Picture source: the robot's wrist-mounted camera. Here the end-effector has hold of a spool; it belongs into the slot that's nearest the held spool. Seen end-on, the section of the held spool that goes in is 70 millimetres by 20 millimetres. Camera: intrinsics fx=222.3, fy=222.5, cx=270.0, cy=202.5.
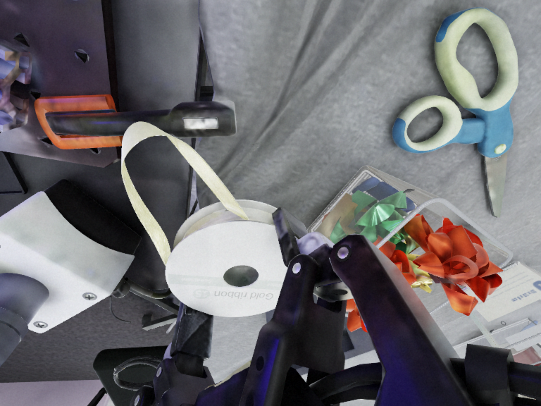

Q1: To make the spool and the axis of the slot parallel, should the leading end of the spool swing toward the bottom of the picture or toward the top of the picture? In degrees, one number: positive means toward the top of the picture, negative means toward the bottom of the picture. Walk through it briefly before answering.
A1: Leading end at (269,297)
50 mm back along its center line: (232,255)
If it were straight, that would be at (232,255)
The difference has a component of 0.3 px toward the bottom of the picture
At about 1.31 px/mm, that's 0.3 / 1.31 = 0.2 mm
Its back end leans asin(0.2 / 50) = 0° that way
Answer: 0
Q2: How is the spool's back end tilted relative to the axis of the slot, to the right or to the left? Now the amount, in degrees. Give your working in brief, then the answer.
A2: Leading end at (269,297)
50 mm back along its center line: (232,255)
If it were straight, that would be at (232,255)
The difference has a component of 0.4 px to the right
At about 1.5 px/mm, that's 0.4 / 1.5 = 0.3 mm
Its back end leans asin(0.3 / 50) = 0° that way
Answer: 0 deg
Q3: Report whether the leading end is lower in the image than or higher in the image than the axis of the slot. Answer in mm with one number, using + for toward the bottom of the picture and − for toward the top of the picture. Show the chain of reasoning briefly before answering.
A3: Leading end at (269,297), slot at (315,349)
Gap along the axis ≈ 102.6 mm
Pushed straight in, it lands at (317,351)
Its miss has a component of 2.5 px toward the bottom of the picture
Scale that way ≈ 1.18 px/mm
Offset = 2.5 / 1.18 = 2.1 mm
Answer: 2.1
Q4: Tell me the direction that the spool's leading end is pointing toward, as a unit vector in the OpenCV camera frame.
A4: [0.44, 0.73, 0.53]
